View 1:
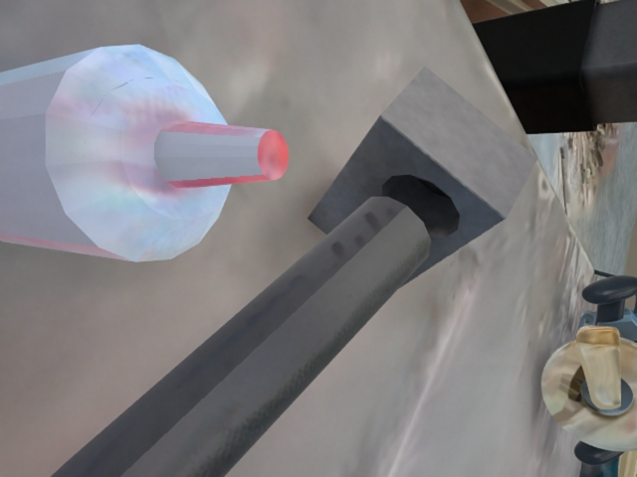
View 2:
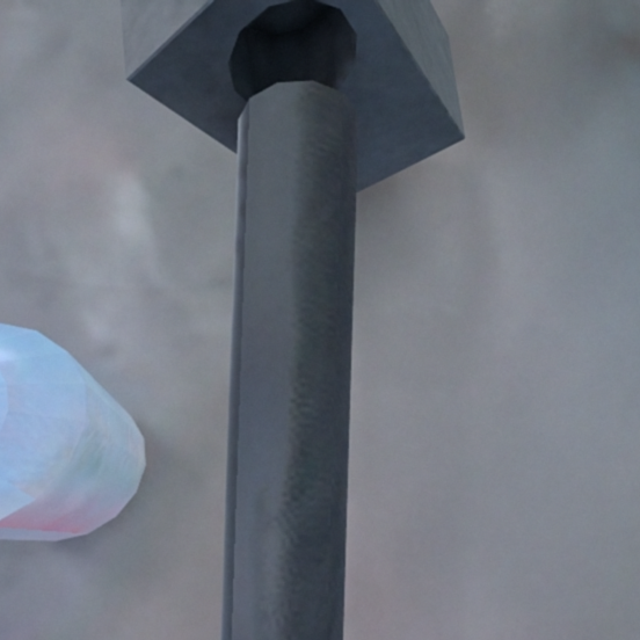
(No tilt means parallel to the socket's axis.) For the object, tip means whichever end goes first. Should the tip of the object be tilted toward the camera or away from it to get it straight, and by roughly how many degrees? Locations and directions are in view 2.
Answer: Away from the camera, 3°

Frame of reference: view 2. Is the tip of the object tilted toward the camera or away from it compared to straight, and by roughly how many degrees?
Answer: Toward the camera, 3°

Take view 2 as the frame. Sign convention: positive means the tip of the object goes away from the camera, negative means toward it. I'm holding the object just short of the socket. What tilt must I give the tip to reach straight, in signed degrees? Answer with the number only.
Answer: 3

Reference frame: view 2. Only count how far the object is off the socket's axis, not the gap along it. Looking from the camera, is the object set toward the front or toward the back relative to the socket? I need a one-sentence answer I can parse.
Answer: It is set toward the back.

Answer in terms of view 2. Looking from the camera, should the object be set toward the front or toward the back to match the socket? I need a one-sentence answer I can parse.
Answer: It should be set toward the front.

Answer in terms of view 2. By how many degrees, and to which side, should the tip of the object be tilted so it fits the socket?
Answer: 8° to the left
